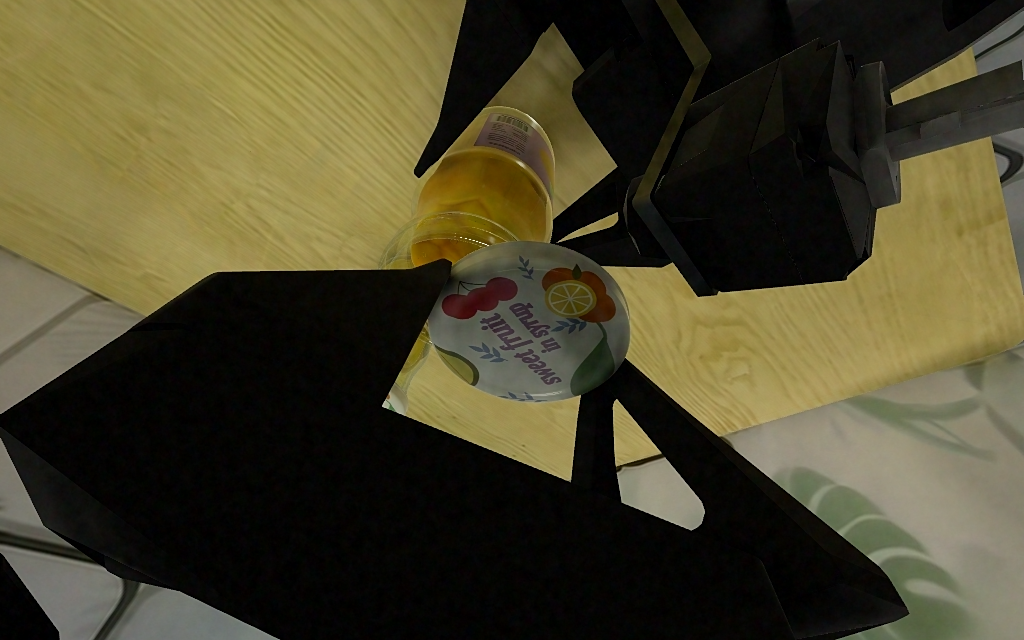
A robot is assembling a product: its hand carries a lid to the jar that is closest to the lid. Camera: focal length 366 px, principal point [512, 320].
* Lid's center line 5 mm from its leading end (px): [527, 336]
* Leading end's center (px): [528, 325]
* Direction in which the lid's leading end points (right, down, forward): [0.11, -0.67, 0.73]
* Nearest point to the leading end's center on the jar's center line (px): [449, 324]
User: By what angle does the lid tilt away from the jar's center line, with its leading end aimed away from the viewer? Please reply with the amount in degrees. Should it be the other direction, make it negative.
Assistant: 1
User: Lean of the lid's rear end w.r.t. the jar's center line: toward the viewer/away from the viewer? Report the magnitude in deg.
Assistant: Toward, 1°
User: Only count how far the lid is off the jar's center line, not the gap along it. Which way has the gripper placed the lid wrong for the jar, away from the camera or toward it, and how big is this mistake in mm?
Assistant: Toward the camera, 6.8 mm.
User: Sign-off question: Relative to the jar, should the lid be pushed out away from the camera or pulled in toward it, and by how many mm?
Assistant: Out away from the camera, 6.8 mm
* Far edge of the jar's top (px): [450, 353]
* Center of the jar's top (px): [456, 302]
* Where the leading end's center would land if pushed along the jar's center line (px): [530, 303]
